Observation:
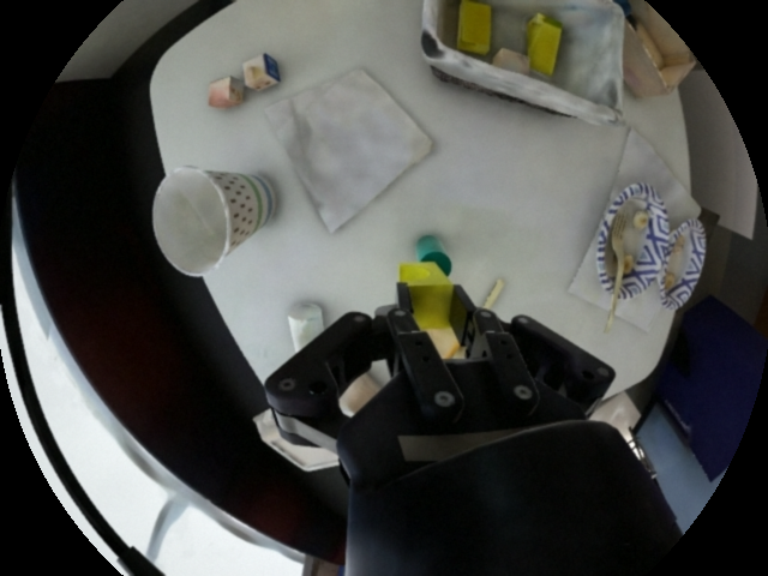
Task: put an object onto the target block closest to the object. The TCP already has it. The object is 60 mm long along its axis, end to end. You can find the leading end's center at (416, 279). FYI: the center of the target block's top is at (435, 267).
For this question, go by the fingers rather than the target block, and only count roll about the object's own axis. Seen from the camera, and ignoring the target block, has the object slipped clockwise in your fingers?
No
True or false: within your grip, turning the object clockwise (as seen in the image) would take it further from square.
False
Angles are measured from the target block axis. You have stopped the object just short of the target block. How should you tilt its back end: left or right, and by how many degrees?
Left, 5°
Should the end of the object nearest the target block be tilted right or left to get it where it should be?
right
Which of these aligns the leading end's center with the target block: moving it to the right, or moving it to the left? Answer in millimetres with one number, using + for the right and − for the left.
17
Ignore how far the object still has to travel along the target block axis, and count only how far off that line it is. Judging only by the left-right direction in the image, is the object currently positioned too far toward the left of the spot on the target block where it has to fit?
Yes
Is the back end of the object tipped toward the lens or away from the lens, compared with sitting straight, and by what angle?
Toward the lens, 5°
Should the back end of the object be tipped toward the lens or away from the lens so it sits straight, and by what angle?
Away from the lens, 5°
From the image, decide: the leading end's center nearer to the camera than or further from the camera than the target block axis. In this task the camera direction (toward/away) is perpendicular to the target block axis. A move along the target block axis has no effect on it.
Further
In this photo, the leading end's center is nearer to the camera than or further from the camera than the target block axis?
Further
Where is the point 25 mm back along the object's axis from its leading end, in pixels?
(421, 289)
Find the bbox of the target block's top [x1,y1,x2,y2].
[418, 251, 451, 283]
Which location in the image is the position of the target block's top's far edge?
(438, 282)
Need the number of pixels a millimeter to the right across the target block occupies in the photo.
1.2
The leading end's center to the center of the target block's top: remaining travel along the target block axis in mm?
Hard to tell at this size: probably 0 to 17 mm. A closer look would settle it.
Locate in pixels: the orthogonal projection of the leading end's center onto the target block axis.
(437, 272)
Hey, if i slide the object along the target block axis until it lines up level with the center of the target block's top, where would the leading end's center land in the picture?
(416, 274)
